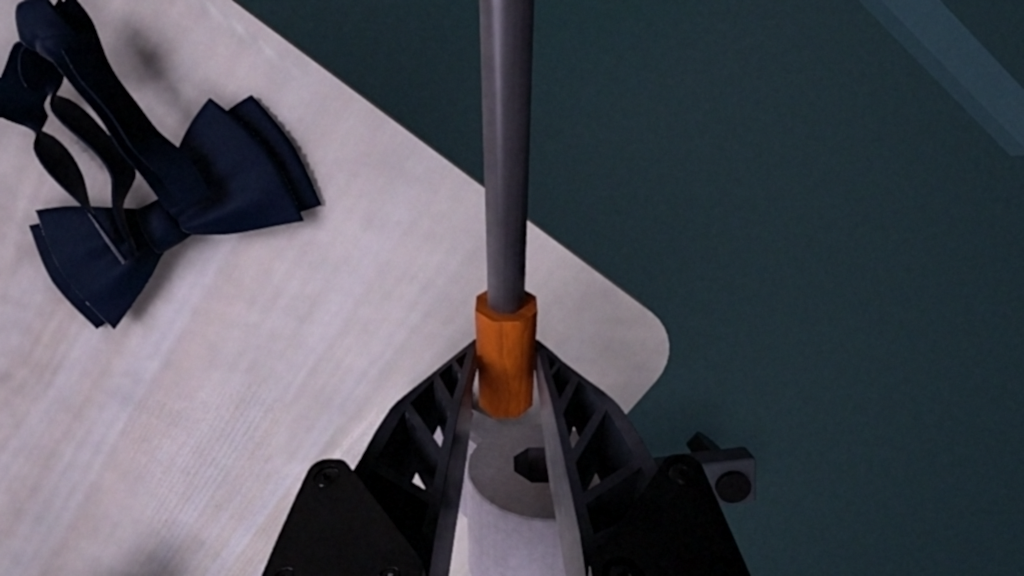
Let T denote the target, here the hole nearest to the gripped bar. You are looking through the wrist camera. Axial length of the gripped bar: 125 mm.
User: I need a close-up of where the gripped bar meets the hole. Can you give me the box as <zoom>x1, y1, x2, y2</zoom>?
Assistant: <zoom>330, 236, 670, 576</zoom>
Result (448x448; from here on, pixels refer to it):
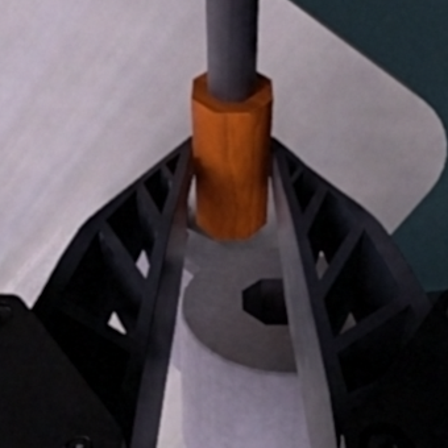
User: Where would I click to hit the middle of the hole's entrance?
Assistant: (278, 300)
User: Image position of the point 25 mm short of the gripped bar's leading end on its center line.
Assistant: (232, 137)
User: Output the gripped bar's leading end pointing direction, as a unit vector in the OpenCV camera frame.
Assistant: [-0.01, 0.82, 0.58]
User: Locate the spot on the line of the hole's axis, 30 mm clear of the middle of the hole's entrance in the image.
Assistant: (282, 197)
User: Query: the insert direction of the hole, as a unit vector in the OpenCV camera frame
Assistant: [-0.02, 0.97, 0.26]
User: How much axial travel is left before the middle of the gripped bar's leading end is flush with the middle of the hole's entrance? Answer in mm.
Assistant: 27.3 mm
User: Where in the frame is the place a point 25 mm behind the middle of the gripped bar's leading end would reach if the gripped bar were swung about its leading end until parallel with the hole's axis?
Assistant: (233, 117)
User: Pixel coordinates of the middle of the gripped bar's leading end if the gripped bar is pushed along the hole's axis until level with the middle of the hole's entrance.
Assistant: (230, 308)
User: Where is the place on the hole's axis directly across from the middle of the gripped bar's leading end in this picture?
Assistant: (282, 207)
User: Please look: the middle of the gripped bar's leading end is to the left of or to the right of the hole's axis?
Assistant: left
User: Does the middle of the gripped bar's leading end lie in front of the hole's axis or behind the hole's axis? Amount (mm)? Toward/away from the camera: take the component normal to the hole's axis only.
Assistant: 4.1 mm in front
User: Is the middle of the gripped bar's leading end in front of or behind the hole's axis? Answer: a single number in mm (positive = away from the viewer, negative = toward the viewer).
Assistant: -4.1
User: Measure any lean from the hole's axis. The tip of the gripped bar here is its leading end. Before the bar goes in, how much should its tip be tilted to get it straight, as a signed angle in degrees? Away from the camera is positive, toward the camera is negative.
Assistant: -20°
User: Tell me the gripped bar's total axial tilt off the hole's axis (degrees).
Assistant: 20
